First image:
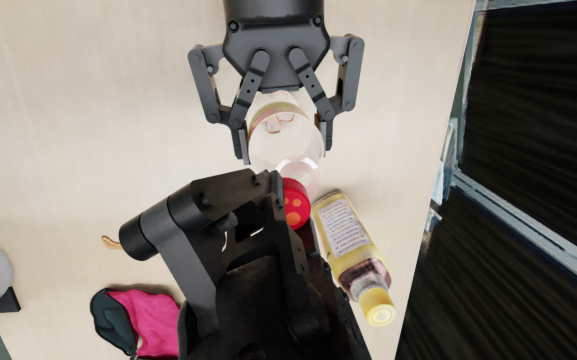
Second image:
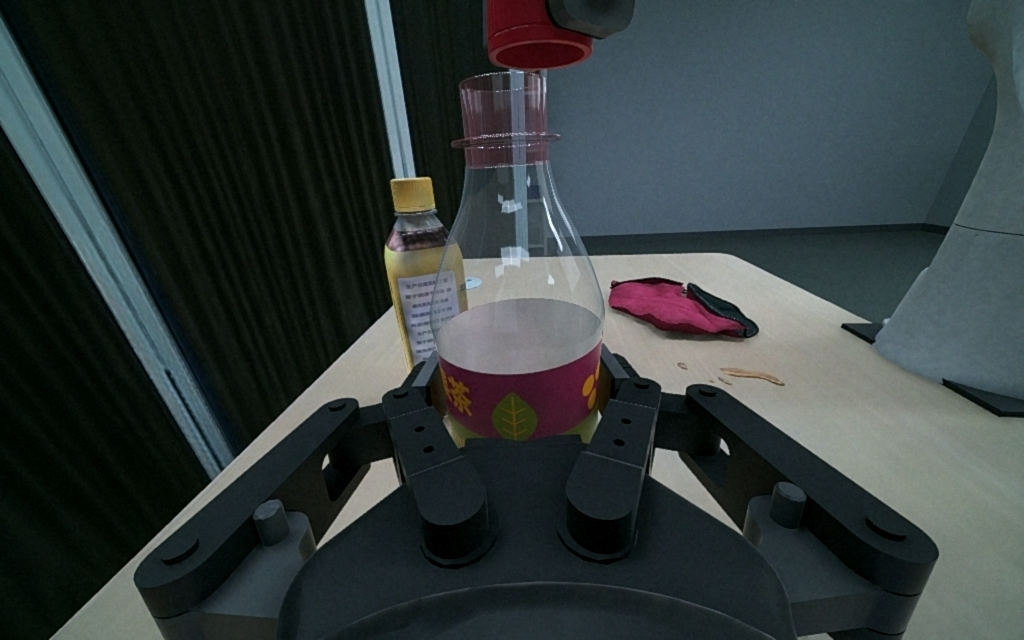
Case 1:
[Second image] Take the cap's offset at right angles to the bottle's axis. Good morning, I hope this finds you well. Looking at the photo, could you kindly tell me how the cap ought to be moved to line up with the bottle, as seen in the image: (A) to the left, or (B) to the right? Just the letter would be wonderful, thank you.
A
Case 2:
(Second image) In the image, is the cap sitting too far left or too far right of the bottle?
Right
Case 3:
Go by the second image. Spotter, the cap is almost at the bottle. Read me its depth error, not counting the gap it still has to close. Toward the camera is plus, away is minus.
-4.1 mm
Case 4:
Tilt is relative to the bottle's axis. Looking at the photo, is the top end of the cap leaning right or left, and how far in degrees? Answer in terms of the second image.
Right, 1.7°
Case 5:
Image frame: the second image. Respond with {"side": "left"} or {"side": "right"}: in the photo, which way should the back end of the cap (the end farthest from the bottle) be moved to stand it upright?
{"side": "left"}
